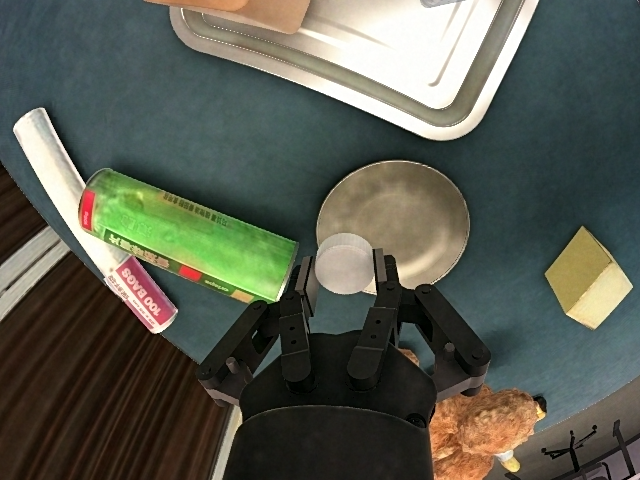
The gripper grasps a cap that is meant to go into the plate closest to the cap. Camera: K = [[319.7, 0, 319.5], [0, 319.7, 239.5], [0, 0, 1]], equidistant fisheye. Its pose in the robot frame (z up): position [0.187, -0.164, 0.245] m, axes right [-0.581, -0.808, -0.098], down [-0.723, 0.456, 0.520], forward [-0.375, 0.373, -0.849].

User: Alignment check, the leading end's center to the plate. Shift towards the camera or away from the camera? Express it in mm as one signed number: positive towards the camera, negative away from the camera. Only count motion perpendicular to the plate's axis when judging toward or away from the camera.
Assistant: -17.1
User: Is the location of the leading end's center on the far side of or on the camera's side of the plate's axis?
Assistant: camera's side
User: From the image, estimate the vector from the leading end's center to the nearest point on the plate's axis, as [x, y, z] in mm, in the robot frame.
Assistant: [-32.5, -26.3, 0.0]
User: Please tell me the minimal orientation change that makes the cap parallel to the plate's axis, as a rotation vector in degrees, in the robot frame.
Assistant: [0, -1, 0]
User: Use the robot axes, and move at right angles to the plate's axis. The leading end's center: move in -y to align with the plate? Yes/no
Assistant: yes
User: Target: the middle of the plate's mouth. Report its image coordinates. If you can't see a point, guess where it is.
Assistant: [394, 236]
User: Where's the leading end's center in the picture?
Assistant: [345, 257]
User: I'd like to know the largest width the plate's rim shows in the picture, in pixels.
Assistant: 150
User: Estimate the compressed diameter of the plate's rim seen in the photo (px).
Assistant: 130
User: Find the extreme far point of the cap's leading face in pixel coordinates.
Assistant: [348, 280]
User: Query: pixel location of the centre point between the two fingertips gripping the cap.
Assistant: [344, 268]
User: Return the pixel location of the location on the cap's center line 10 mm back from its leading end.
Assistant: [344, 266]
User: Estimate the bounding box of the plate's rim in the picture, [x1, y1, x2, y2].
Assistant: [318, 163, 467, 294]
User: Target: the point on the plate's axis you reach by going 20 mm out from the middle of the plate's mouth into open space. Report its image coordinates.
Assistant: [397, 249]
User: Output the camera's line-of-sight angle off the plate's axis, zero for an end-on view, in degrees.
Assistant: 31
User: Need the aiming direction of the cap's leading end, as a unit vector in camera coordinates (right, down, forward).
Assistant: [0.11, -0.50, 0.86]
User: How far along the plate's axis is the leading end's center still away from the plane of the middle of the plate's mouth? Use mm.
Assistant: 51.4 mm
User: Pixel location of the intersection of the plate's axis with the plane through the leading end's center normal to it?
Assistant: [401, 273]
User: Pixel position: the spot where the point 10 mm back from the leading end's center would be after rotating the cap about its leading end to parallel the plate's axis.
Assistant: [345, 266]
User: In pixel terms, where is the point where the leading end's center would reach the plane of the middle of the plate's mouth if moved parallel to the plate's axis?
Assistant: [347, 222]
